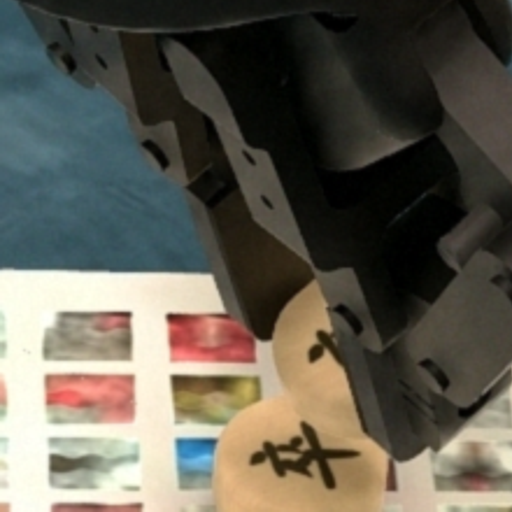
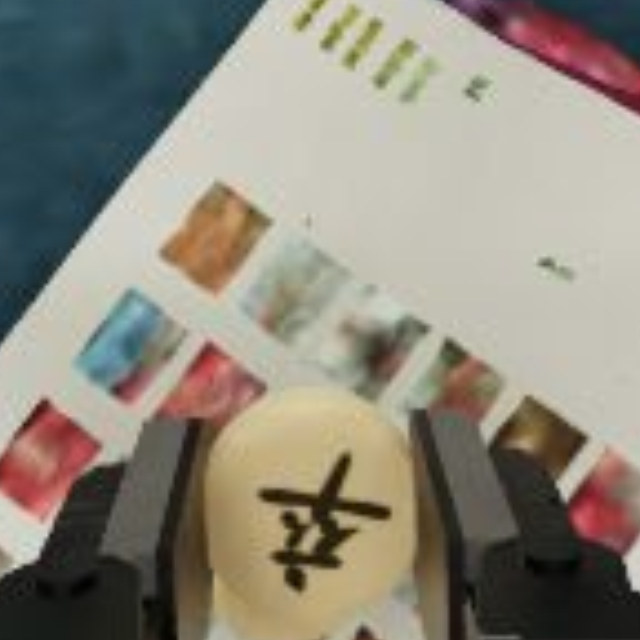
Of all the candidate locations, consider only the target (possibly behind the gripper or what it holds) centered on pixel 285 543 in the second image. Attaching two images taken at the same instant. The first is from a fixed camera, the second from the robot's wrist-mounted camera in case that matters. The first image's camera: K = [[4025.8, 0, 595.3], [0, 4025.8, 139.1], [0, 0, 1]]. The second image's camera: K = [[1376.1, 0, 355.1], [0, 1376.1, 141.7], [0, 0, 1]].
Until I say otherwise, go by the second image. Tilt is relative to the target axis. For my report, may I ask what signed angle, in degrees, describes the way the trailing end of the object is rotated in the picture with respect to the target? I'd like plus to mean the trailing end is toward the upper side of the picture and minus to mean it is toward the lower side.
-17°
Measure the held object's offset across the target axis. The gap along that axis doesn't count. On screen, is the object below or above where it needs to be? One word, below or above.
above
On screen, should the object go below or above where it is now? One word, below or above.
below
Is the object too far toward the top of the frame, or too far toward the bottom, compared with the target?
Too far toward the top
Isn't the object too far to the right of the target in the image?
Yes
